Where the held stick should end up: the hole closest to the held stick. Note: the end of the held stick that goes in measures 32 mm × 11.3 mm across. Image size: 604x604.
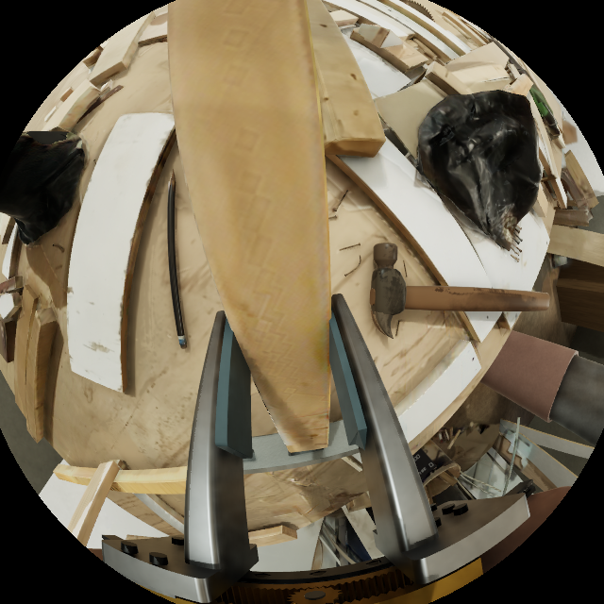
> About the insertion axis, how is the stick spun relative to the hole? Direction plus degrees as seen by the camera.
CW 4.2°
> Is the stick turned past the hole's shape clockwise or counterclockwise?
clockwise
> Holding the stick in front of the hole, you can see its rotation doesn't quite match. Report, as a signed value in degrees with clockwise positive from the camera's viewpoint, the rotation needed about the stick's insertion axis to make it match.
-4.2 degrees
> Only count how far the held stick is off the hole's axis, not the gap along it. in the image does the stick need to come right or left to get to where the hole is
left
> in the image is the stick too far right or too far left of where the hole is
too far right
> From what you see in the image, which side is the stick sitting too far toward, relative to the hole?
The right
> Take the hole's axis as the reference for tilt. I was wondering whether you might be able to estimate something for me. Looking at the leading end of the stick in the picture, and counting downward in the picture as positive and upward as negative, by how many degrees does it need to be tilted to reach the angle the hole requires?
-5.1°
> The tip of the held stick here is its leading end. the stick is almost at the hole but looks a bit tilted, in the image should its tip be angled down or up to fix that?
its tip should be angled up.
